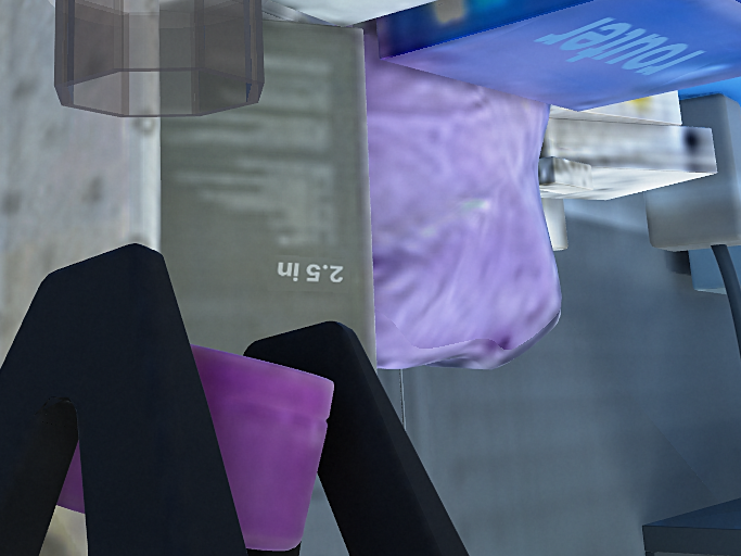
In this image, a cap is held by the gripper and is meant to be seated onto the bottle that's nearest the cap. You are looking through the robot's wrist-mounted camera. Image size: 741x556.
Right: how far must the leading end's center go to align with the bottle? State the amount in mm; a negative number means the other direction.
-3.6

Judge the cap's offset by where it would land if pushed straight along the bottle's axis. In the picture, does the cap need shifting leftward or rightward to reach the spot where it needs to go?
It needs shifting leftward.

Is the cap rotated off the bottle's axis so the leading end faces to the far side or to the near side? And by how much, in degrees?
1° to the far side
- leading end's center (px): [195, 352]
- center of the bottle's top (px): [160, 94]
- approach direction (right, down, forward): [-0.03, -0.96, 0.29]
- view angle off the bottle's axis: 76°
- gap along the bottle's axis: 28.5 mm
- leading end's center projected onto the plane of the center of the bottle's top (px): [191, 93]
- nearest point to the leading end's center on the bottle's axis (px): [162, 353]
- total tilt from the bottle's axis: 13°
